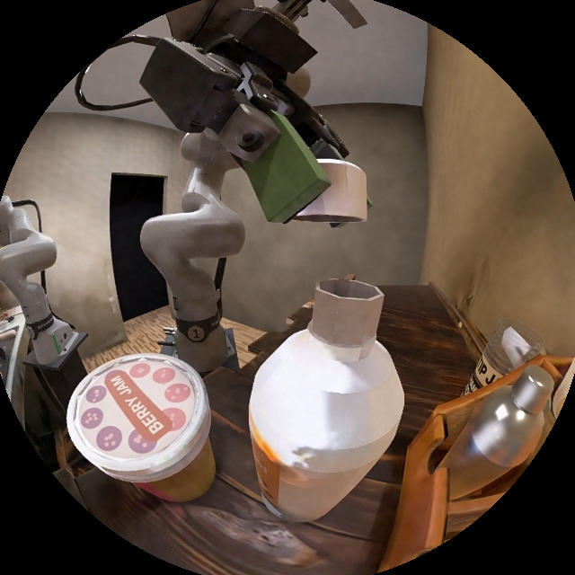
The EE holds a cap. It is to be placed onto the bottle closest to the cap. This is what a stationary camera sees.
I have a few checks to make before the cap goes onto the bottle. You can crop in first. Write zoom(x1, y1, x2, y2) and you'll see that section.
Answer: zoom(260, 130, 440, 310)
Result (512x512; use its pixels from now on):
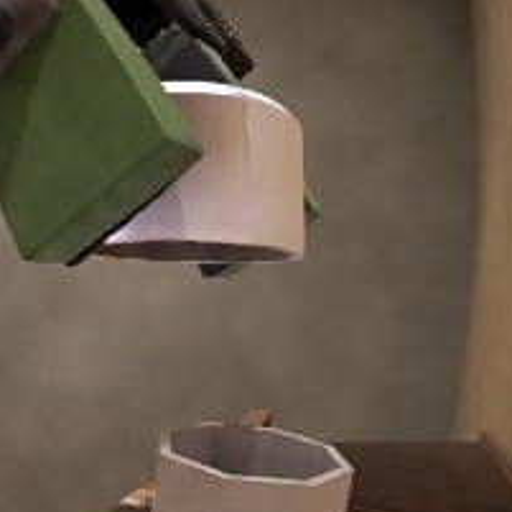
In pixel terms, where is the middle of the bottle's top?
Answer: (253, 449)
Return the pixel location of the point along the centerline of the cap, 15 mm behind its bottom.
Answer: (187, 152)
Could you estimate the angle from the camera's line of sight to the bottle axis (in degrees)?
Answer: 74
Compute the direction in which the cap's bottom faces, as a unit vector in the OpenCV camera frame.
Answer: [0.00, 0.97, 0.23]
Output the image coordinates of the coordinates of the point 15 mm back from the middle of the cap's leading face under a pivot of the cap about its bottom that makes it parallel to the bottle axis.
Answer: (193, 151)
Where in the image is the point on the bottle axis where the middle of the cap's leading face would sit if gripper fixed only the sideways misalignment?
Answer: (272, 259)
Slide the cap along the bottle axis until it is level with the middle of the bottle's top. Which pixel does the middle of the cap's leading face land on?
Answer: (174, 424)
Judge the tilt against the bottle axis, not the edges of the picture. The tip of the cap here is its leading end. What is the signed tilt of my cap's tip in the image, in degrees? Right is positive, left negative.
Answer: 3°
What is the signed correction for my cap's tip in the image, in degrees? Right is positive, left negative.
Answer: -3°
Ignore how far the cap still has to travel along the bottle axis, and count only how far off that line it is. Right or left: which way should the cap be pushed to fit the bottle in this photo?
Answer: It should be pushed to the right.
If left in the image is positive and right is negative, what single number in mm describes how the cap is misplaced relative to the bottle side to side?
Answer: +11.5 mm
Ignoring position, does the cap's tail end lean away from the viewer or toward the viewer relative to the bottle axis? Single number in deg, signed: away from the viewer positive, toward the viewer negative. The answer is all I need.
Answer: 3
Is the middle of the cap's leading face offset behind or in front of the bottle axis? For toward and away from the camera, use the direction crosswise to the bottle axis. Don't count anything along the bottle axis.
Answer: behind
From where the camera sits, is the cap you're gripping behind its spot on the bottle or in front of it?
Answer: Behind
